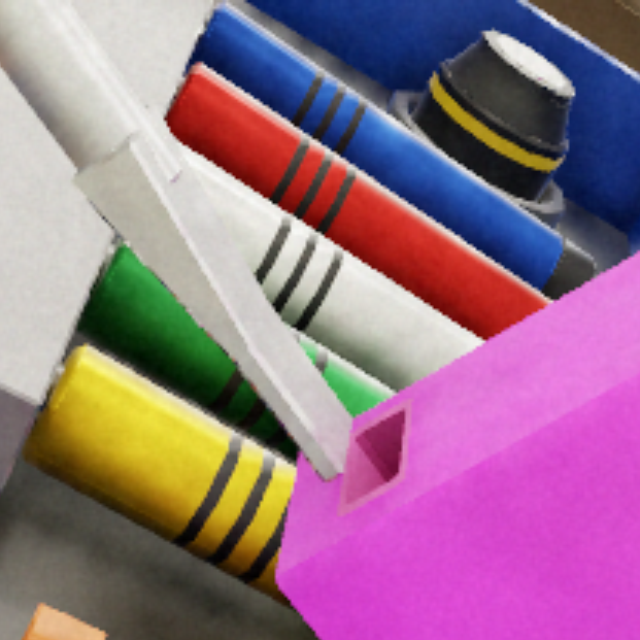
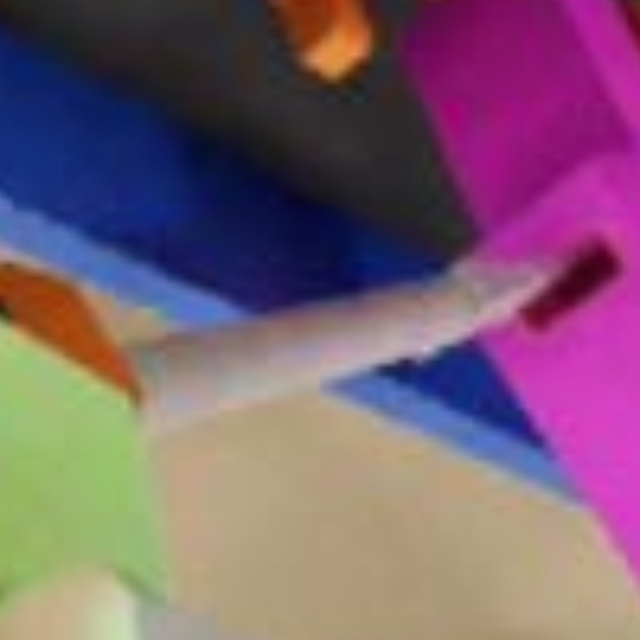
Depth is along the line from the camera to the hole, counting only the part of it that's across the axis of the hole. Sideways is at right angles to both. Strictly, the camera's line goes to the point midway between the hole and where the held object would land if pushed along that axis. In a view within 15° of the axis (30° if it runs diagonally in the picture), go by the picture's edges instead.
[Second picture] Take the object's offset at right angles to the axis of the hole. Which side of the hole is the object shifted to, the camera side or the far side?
The far side, 3 mm.
